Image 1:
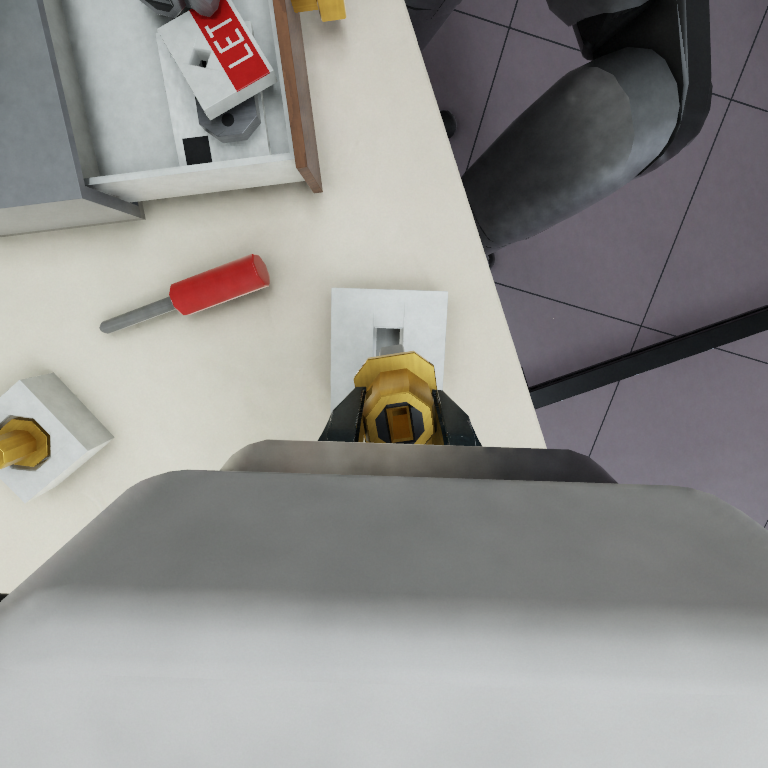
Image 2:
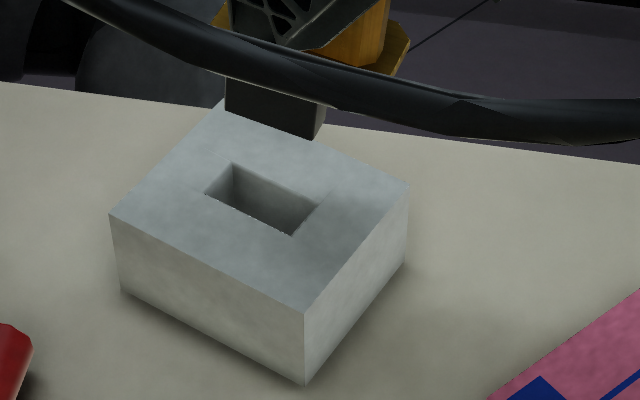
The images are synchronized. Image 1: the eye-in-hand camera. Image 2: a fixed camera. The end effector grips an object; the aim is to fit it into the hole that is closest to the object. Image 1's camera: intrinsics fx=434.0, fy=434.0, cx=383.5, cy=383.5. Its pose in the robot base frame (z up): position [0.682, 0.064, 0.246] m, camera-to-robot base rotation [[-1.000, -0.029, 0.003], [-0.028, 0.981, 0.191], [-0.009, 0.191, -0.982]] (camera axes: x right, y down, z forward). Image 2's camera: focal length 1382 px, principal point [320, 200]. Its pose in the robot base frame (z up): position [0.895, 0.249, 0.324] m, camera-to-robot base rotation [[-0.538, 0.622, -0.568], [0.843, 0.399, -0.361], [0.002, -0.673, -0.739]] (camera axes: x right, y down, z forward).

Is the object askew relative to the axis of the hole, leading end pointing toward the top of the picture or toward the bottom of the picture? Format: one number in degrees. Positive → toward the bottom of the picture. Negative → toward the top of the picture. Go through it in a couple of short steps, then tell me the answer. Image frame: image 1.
Leading end at [395, 375]
50 mm back along its center line: [399, 416]
If it were straight, that would be at [398, 402]
The difference has a component of 14.2 px toward the bottom of the picture
At about 3.12 px/mm, that's 14.2 / 3.12 = 4.6 mm
Its rear end leans asin(4.6 / 50) = 5° that way, so its leading end points toward the top of the picture
Final answer: -5
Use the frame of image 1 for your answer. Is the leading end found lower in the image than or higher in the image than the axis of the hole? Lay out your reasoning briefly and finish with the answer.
Leading end at [395, 375], hole at [387, 357]
Gap along the axis ≈ 31.1 mm
Pushed straight in, it lands at [394, 364]
Its miss has a component of 6.5 px toward the bottom of the picture
Scale that way ≈ 2.02 px/mm
Offset = 6.5 / 2.02 = 3.2 mm
Final answer: Lower
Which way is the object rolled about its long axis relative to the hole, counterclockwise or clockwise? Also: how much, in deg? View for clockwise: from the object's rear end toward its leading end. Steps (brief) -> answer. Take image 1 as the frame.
Across its leading end, its midline runs from [384, 376] to [407, 373]
Matched to the hole, that would run from [384, 374] to [407, 375]
So it's rolled about 11° counterclockwise
Final answer: Counterclockwise, 11°
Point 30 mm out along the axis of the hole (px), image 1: [387, 367]
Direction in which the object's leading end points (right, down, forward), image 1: [0.01, -0.28, 0.96]
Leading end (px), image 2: [274, 115]
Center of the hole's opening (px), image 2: [260, 198]
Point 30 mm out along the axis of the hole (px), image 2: [257, 122]
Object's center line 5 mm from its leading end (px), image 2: [275, 102]
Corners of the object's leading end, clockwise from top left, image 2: [237, 88], [326, 119], [312, 144], [222, 112]
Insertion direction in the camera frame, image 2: [0.00, 0.67, 0.74]
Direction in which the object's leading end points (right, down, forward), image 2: [-0.08, 0.64, 0.77]
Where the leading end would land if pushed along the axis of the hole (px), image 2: [276, 194]
